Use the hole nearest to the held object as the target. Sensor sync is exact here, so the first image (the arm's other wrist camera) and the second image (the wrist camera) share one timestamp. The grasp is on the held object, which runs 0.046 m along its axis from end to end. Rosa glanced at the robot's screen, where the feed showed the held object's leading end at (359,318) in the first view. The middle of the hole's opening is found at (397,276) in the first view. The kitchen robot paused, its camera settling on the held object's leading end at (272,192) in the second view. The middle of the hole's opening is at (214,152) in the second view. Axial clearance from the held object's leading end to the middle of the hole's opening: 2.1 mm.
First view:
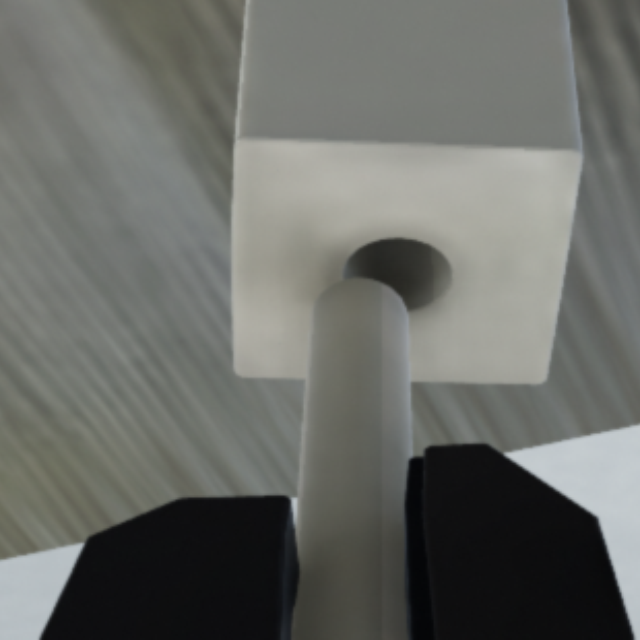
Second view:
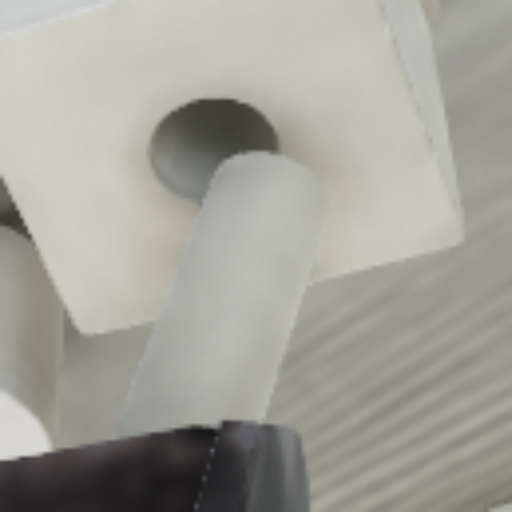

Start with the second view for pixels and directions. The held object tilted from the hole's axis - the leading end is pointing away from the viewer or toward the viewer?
toward
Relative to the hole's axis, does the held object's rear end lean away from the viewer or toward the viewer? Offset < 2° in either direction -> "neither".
away
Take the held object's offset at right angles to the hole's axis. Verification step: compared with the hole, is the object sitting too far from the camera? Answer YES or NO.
YES
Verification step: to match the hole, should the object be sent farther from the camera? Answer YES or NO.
NO
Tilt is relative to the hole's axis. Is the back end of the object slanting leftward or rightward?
It slants leftward.
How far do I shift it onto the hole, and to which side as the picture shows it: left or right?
4.0 mm to the left
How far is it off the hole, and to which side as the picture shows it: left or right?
4.0 mm to the right
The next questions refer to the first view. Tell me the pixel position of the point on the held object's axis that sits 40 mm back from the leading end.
(352,630)
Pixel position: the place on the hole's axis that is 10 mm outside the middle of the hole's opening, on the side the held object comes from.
(399,367)
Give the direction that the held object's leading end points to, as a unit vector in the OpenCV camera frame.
[-0.01, -0.39, 0.92]
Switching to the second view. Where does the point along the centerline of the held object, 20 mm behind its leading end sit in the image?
(195,406)
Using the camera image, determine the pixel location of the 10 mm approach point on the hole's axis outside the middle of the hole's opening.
(217,242)
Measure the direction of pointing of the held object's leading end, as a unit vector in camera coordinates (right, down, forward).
[0.36, -0.63, 0.68]
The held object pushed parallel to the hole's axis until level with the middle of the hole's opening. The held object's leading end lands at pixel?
(270,174)
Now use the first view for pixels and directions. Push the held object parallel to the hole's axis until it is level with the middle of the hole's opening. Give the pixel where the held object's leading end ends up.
(359,299)
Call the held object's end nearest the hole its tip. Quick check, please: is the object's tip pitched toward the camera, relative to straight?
No
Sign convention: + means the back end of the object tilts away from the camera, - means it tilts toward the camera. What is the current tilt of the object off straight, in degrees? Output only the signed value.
-18
